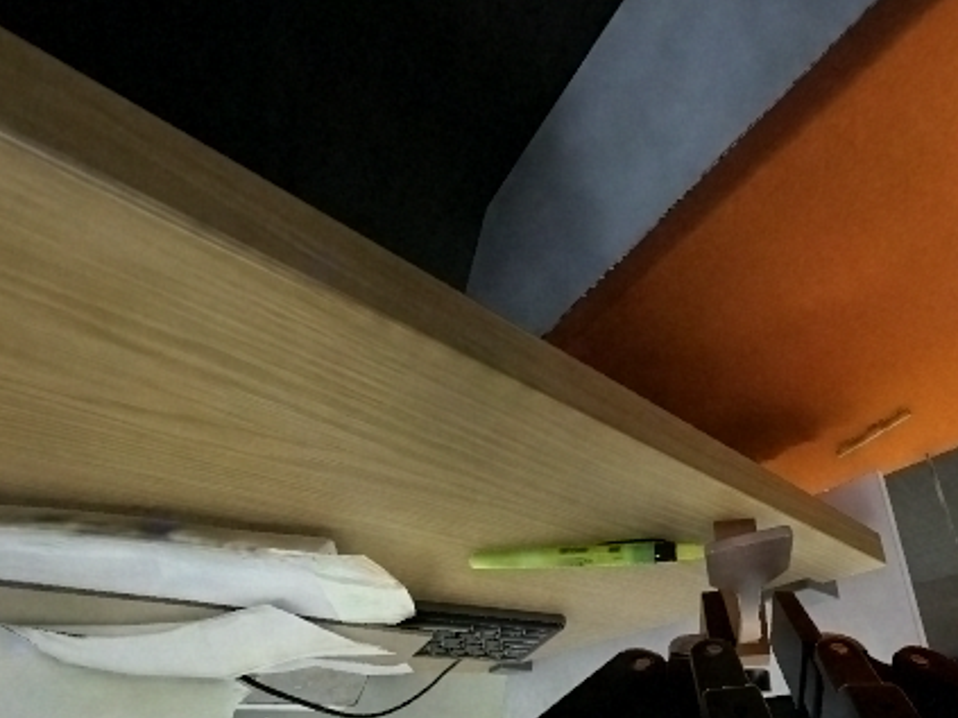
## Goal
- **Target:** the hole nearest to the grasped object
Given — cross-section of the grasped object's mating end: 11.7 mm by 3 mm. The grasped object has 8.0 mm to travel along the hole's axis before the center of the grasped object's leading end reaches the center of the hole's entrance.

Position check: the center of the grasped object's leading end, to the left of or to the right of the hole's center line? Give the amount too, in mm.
right, 1 mm

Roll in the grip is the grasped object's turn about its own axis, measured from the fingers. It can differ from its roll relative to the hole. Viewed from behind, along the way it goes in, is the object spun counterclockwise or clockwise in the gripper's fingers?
counterclockwise

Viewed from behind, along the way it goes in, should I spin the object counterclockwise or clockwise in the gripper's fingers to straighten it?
clockwise

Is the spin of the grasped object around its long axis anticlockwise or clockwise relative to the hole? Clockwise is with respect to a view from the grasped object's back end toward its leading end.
anticlockwise

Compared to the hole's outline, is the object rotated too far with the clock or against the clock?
against

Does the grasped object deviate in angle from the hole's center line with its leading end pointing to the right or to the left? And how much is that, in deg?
0 degrees

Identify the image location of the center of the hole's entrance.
(748,639)

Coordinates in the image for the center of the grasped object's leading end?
(750,637)

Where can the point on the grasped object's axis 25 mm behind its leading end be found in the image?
(749,629)

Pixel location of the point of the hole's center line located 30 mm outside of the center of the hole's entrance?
(747,628)

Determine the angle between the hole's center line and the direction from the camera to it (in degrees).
10 degrees

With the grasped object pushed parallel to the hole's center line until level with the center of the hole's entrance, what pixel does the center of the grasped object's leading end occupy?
(750,640)

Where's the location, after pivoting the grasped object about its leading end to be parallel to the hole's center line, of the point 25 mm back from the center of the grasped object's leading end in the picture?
(749,628)
